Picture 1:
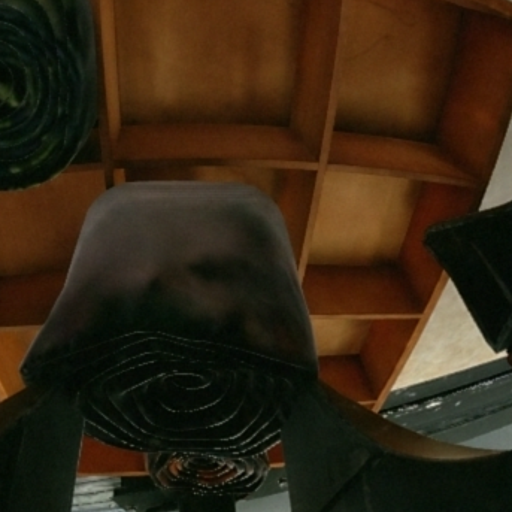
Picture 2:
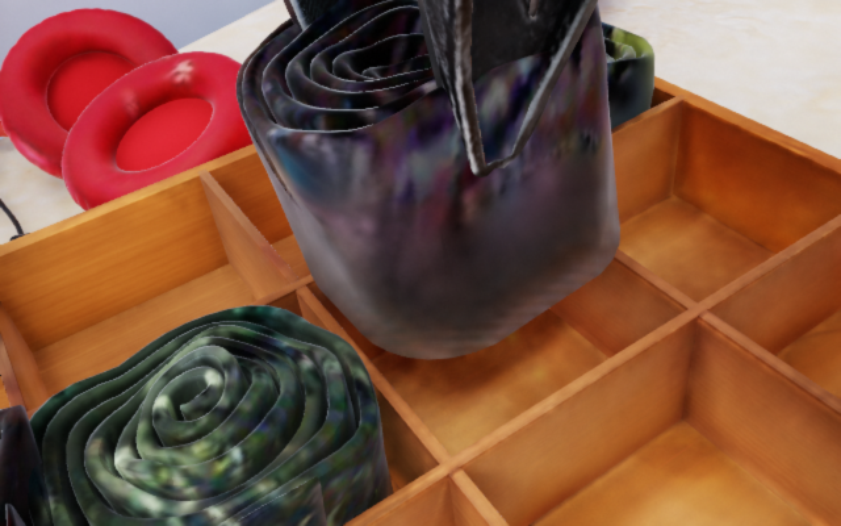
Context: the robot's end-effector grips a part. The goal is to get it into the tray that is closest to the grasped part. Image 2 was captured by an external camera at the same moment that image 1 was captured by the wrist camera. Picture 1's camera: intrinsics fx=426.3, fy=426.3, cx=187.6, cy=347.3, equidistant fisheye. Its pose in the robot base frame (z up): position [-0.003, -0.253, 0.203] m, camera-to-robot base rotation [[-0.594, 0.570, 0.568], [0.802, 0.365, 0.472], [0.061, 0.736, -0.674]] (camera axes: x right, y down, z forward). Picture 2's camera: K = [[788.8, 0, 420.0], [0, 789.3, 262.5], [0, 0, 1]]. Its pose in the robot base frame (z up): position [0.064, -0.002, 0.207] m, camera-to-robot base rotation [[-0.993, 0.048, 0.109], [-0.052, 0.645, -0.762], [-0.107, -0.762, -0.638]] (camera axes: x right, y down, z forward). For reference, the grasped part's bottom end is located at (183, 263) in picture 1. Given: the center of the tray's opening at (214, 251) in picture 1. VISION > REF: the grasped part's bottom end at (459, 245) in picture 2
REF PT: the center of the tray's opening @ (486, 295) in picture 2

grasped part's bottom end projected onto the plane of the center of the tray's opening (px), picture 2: (462, 270)

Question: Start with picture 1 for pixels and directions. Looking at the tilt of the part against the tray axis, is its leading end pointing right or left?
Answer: right

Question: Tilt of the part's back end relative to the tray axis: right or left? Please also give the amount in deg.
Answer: 4.7 deg left

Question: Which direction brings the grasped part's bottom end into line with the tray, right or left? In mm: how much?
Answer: 13.8 mm right
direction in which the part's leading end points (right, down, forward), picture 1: [0.01, -0.80, 0.59]

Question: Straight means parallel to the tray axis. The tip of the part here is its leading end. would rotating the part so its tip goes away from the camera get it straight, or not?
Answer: yes
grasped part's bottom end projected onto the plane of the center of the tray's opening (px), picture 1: (182, 249)
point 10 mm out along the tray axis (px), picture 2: (484, 270)
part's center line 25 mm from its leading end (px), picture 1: (182, 307)
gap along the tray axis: 9.9 mm
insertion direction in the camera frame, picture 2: [0.11, 0.76, 0.64]
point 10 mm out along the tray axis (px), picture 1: (216, 264)

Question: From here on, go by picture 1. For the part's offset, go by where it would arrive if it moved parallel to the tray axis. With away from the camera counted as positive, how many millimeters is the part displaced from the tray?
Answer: -3.0 mm

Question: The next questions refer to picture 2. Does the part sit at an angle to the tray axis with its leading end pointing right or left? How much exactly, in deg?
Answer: 7.2 deg right
